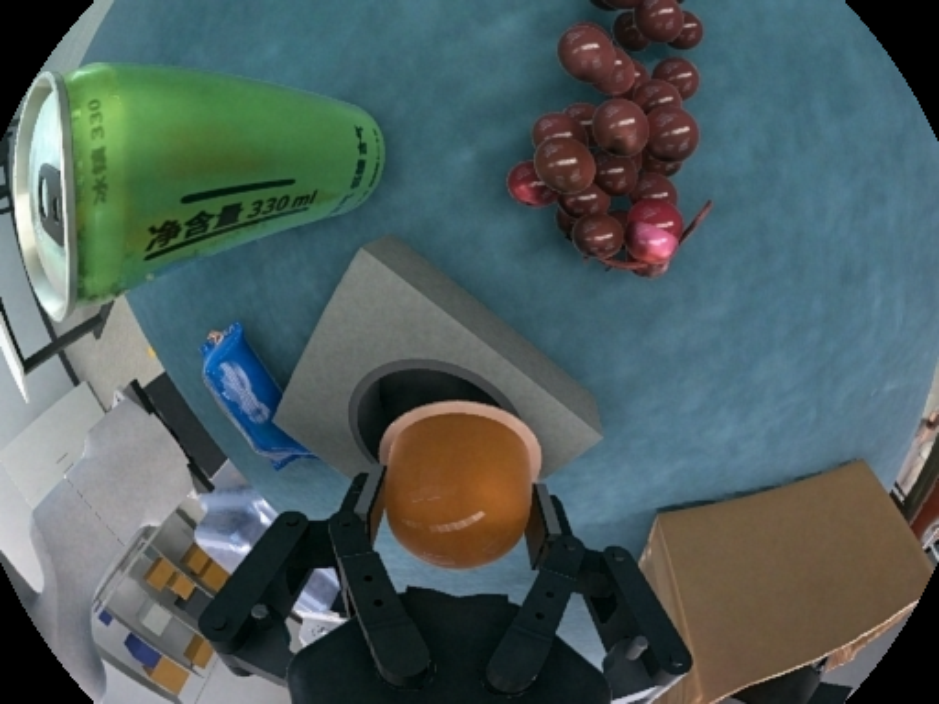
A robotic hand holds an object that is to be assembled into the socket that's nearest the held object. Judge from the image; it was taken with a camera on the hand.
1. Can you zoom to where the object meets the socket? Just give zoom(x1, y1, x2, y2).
zoom(240, 250, 620, 630)
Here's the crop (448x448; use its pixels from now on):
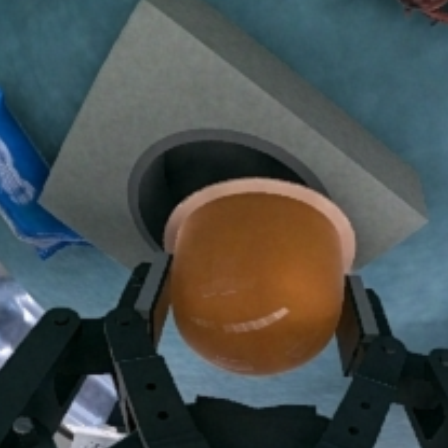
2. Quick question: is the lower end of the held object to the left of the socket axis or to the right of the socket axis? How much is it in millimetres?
Right, 16.8 mm
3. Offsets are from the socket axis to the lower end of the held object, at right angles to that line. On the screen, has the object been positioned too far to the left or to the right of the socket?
It has been positioned too far to the right.
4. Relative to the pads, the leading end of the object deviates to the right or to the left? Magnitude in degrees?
Left, 1°
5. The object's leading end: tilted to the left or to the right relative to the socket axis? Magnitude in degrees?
Left, 9°
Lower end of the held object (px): (259, 252)
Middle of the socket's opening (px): (227, 223)
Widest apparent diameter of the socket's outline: 193 px
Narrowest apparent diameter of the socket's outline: 138 px
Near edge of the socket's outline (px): (249, 146)
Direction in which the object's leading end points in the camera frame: [0.02, -0.49, 0.87]
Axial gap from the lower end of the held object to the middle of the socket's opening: 9.9 mm
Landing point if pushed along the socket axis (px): (263, 236)
